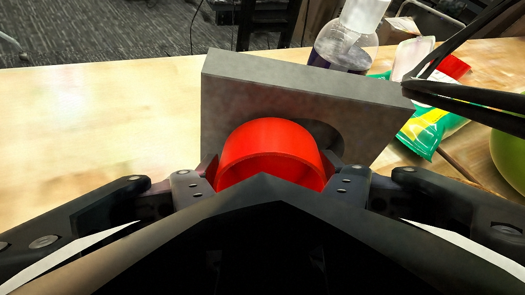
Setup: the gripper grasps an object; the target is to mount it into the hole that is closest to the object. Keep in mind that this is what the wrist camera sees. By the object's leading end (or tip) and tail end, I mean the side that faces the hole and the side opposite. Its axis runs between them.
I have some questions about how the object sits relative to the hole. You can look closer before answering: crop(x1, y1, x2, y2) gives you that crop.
crop(180, 0, 420, 240)
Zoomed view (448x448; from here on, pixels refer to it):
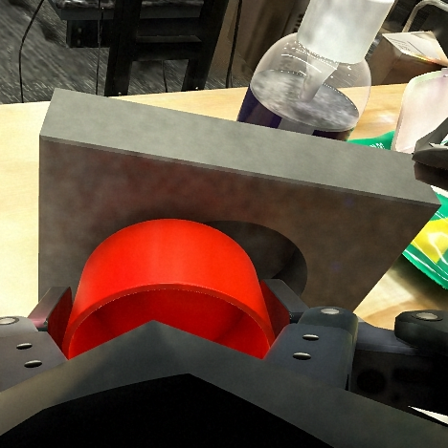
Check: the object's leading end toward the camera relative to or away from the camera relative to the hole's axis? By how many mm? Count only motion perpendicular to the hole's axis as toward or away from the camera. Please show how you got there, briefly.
Leading end at (168, 289), hole at (218, 285)
Gap along the axis ≈ 6.0 mm
Pushed straight in, it lands at (168, 276)
Its miss has a component of 10.8 px toward the camera
Scale that way ≈ 1.84 px/mm
Offset = 10.8 / 1.84 = 5.9 mm
Answer: Toward, 5.9 mm
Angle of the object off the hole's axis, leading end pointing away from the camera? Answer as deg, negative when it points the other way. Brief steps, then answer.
Leading end at (168, 289)
10 mm back along its center line: (168, 309)
If it were straight, that would be at (168, 312)
The difference has a component of 2.8 px toward the camera
At about 1.86 px/mm, that's 2.8 / 1.86 = 1.5 mm
Its tail end leans asin(1.5 / 10) = 9° that way, so its leading end points away from the camera
Answer: 9
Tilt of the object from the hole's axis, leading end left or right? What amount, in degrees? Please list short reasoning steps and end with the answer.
Leading end at (168, 289)
10 mm back along its center line: (168, 309)
If it were straight, that would be at (168, 312)
The difference has a component of 0.5 px right
At about 3.03 px/mm, that's 0.5 / 3.03 = 0.2 mm
Its tail end leans asin(0.2 / 10) = 1° that way, so its leading end points left
Answer: Left, 1°
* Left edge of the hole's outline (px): (132, 288)
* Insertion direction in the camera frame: [0.03, -0.75, 0.67]
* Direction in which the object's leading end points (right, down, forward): [0.02, -0.63, 0.77]
